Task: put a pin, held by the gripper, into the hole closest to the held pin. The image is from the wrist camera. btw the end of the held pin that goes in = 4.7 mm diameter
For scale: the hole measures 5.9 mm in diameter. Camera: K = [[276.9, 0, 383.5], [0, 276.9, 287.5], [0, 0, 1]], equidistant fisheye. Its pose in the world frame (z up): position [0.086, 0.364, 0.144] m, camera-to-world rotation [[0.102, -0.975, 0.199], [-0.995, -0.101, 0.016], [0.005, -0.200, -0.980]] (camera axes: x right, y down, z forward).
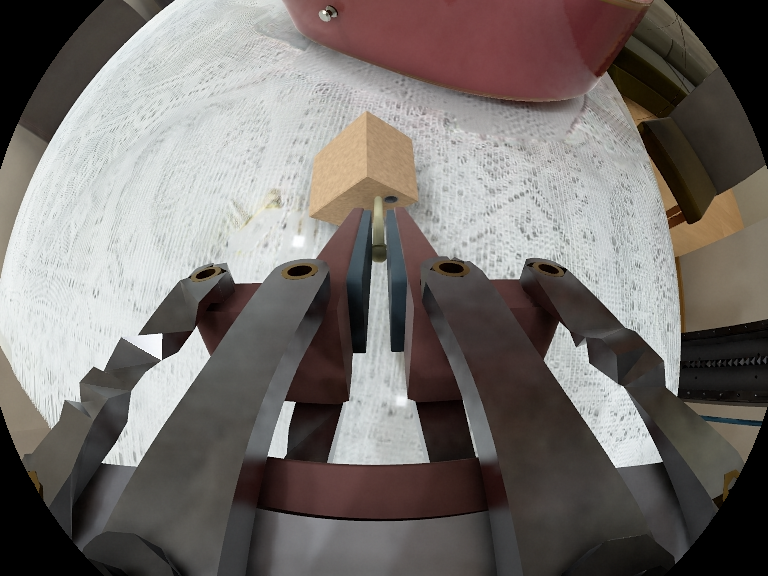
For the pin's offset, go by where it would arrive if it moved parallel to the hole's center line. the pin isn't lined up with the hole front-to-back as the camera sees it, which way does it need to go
back, away from the camera

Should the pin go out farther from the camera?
Yes

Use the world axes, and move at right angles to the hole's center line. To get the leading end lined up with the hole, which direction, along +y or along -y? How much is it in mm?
5.6 mm -y

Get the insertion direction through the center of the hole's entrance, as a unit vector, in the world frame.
[0.99, 0.14, 0.00]

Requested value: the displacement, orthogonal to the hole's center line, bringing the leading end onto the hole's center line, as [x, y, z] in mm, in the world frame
[0.8, -5.6, -2.5]

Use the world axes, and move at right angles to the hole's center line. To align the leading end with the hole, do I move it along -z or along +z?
-z

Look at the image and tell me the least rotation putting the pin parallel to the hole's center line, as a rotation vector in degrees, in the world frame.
[0, -1, 1]

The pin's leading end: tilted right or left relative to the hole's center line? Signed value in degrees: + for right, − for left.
1
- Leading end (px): x=378, y=197
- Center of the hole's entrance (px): x=390, y=199
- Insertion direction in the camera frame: [-0.04, -0.98, 0.20]
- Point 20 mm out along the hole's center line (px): x=393, y=240
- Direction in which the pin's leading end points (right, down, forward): [-0.02, -0.98, 0.22]

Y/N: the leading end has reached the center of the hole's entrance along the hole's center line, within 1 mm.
Yes
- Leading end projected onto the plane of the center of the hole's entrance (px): x=378, y=197
